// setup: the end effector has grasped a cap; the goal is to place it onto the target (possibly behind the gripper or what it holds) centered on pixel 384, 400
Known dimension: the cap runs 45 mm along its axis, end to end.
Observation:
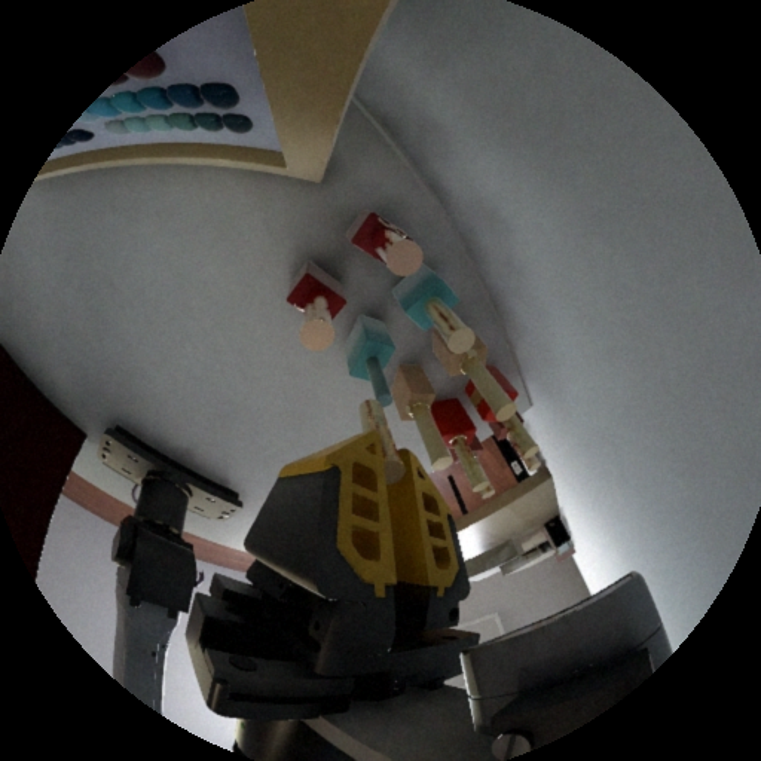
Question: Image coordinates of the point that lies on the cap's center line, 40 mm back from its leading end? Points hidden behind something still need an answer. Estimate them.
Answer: [385, 465]
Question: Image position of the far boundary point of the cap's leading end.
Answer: [373, 418]
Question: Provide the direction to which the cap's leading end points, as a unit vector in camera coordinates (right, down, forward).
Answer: [-0.18, -0.49, 0.85]
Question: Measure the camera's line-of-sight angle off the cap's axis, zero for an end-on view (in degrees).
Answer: 37 degrees
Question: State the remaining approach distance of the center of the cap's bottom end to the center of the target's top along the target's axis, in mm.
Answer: 5.6 mm
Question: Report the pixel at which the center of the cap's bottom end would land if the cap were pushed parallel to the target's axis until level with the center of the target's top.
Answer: [368, 401]
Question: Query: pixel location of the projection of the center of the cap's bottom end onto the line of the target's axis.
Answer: [387, 407]
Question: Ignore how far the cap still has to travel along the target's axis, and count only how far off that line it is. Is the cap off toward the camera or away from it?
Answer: toward
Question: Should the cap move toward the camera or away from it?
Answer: away
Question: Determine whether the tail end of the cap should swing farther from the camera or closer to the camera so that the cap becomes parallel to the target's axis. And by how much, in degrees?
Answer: farther, 8 degrees
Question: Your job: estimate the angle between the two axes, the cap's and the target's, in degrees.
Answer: 8 degrees
